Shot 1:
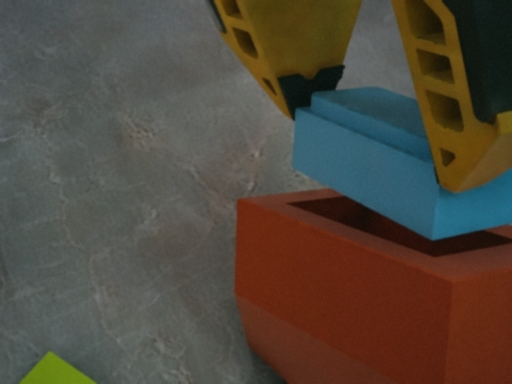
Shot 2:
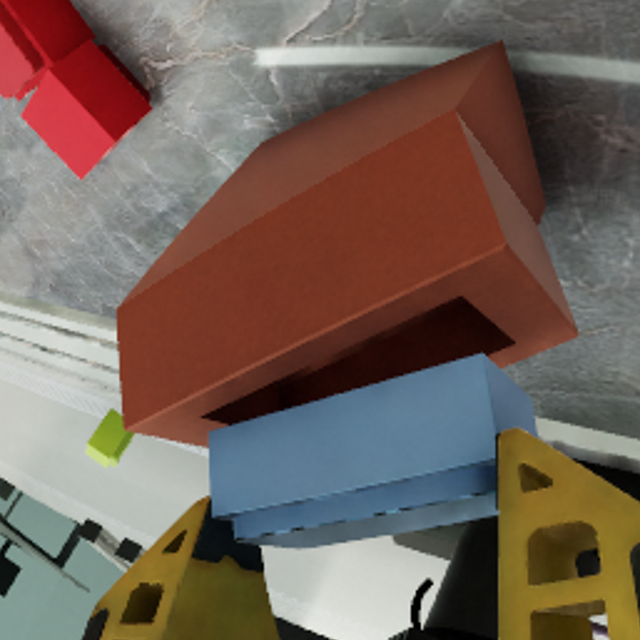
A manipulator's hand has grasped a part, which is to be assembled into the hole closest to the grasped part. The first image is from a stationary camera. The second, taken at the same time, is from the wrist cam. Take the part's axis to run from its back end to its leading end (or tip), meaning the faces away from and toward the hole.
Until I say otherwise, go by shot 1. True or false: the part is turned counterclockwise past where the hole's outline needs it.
False
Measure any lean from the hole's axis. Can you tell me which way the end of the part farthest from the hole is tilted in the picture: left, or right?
Right
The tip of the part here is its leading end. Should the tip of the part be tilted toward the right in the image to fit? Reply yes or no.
yes
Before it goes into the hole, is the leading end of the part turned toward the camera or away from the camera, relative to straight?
away
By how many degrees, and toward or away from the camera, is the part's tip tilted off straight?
7 degrees, away from the camera.
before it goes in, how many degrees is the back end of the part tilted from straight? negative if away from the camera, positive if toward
+7°
